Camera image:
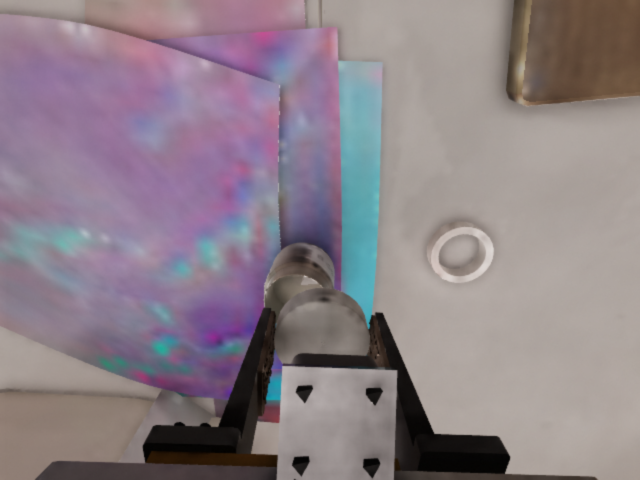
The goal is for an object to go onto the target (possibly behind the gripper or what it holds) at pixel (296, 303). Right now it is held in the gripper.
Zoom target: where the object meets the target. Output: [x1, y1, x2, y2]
[180, 220, 400, 440]
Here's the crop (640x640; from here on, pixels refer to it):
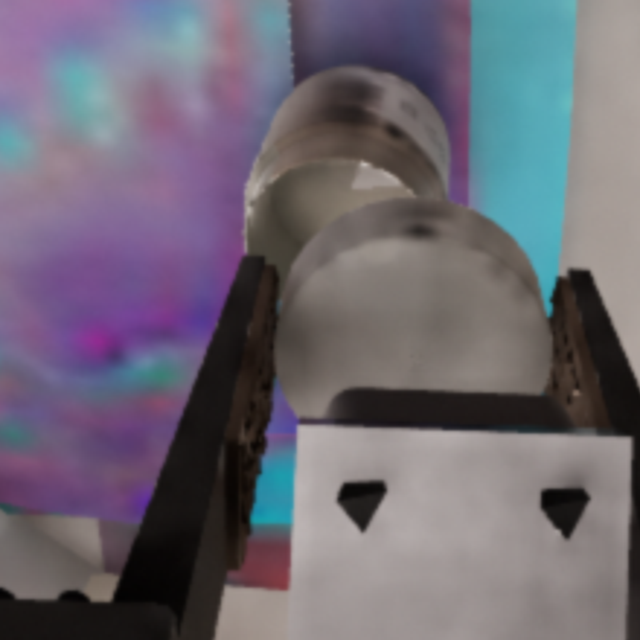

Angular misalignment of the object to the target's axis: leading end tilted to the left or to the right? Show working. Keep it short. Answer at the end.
Leading end at (412,310)
10 mm back along its center line: (413,342)
If it were straight, that would be at (409,343)
The difference has a component of 3.2 px to the right
At about 5.5 px/mm, that's 3.2 / 5.5 = 0.6 mm
Its back end leans asin(0.6 / 10) = 3° that way, so its leading end points to the left
Final answer: Left

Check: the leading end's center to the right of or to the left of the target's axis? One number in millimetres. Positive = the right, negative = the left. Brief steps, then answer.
Leading end at (412,310), target at (339,242)
Gap along the axis ≈ 40.6 mm
Pushed straight on, it lands at (420,204)
Its miss has a component of 75.0 px to the right
Scale that way ≈ 4.33 px/mm
Offset = 75.0 / 4.33 = 17.3 mm
Final answer: 17.3

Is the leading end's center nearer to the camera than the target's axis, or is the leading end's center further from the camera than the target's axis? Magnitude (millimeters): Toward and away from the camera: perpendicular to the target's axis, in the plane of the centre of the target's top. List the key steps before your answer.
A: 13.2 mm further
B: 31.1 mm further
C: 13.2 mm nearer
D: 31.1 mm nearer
Leading end at (412,310), target at (339,242)
Gap along the axis ≈ 40.6 mm
Pushed straight on, it lands at (420,204)
Its miss has a component of 49.6 px nearer to the camera
Scale that way ≈ 3.76 px/mm
Offset = 49.6 / 3.76 = 13.2 mm
Final answer: C
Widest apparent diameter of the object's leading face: 259 px
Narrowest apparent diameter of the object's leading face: 220 px
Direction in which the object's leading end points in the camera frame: [-0.01, -0.34, 0.94]
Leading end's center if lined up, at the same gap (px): (315,353)
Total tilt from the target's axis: 4 degrees
